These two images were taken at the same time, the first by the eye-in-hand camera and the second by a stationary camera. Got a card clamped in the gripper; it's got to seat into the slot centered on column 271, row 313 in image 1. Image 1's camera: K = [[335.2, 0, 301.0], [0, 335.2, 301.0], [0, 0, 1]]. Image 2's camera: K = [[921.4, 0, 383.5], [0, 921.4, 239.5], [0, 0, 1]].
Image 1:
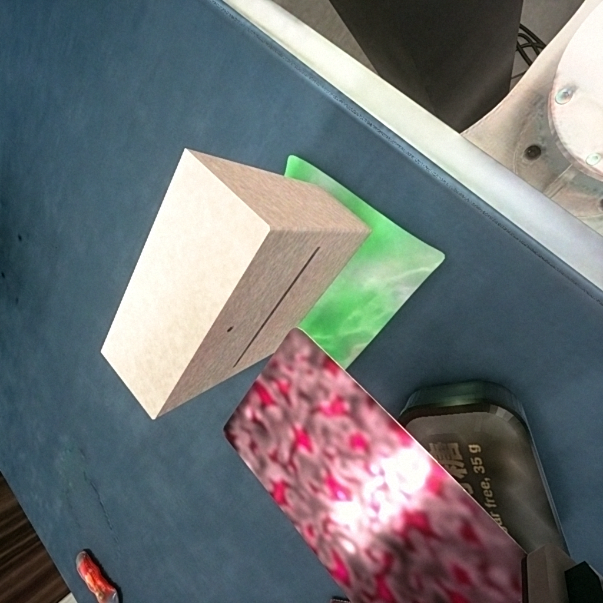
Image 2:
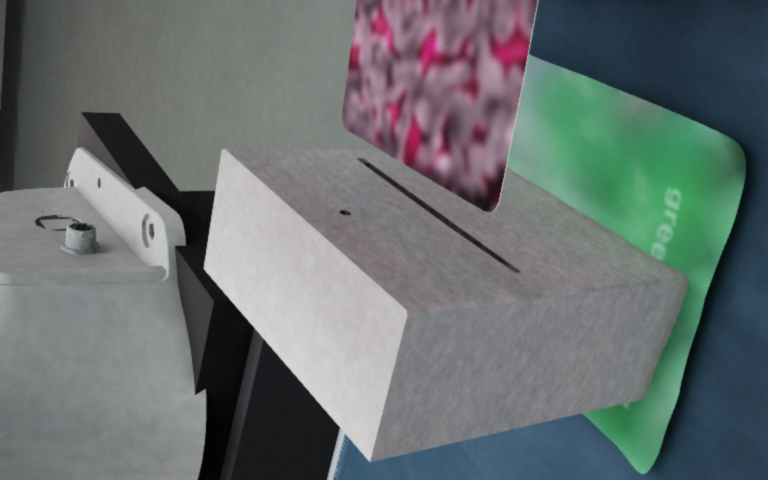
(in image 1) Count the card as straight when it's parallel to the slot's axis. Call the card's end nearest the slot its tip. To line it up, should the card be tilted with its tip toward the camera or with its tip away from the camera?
Tilt it 5° with its tip toward the camera.

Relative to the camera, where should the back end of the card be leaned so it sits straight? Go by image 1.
Away from the camera

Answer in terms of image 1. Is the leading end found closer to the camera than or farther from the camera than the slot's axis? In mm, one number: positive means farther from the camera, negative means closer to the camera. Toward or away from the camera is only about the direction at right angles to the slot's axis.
-7.3

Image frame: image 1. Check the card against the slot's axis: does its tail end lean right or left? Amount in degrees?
Left, 1°

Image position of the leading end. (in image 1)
(253, 383)

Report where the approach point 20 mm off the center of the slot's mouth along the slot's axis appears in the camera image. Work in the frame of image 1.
(307, 351)

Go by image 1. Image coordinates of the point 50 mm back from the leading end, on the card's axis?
(363, 511)

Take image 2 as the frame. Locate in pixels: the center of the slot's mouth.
(429, 209)

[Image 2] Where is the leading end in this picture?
(409, 166)

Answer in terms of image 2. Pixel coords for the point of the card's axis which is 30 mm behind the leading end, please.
(429, 21)

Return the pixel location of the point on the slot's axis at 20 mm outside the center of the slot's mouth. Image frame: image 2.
(449, 129)

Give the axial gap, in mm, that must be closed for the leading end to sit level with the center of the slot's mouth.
15.9 mm

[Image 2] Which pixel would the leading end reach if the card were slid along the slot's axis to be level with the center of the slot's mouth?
(393, 235)

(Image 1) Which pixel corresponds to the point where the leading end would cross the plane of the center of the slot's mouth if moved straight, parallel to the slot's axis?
(223, 349)

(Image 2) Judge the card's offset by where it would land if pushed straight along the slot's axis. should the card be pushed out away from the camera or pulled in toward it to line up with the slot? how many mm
pushed out away from the camera, 21.4 mm

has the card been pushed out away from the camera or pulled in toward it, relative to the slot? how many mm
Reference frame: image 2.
pulled in toward the camera, 21.4 mm

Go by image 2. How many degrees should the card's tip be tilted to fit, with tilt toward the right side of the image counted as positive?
-5°

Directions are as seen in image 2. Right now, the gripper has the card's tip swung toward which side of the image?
Right
